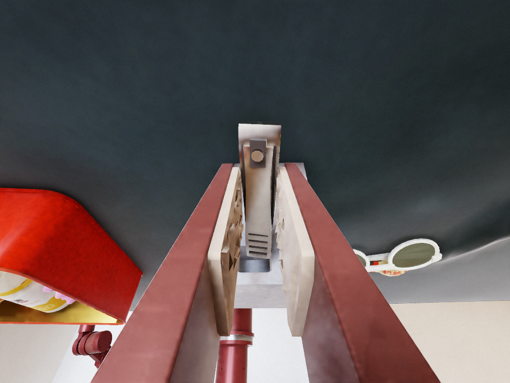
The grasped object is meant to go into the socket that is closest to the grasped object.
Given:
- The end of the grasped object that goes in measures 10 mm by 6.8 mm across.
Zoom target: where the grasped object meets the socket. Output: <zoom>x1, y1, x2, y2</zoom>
<zoom>180, 170, 320, 310</zoom>
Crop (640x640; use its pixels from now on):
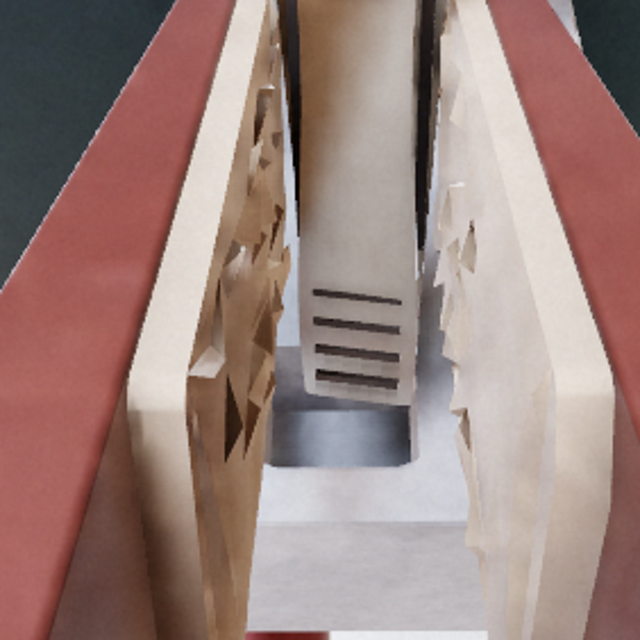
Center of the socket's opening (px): (337, 404)
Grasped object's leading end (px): (362, 380)
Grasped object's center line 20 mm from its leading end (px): (362, 221)
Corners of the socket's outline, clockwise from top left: (261, 346), (414, 345), (420, 467), (253, 468)
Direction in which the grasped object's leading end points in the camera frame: [0.01, 0.80, 0.60]
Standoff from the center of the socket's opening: 4.4 mm
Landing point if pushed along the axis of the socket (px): (362, 400)
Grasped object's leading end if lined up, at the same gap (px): (336, 383)
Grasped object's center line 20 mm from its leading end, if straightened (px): (361, 264)

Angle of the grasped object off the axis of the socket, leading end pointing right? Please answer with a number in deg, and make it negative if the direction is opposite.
-1

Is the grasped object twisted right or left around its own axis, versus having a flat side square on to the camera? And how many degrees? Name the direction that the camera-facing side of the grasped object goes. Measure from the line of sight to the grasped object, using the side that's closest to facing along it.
8° left

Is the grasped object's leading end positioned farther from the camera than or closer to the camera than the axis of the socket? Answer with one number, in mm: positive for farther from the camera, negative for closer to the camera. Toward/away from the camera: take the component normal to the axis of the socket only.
0.3

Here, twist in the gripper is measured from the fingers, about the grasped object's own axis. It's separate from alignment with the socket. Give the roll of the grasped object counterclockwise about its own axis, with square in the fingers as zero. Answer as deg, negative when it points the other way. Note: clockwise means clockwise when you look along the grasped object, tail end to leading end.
-9

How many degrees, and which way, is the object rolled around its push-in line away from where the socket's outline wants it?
8° clockwise.

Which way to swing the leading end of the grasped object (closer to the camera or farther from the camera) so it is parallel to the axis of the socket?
Farther

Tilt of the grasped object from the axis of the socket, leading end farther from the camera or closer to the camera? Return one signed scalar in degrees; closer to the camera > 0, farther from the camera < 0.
12
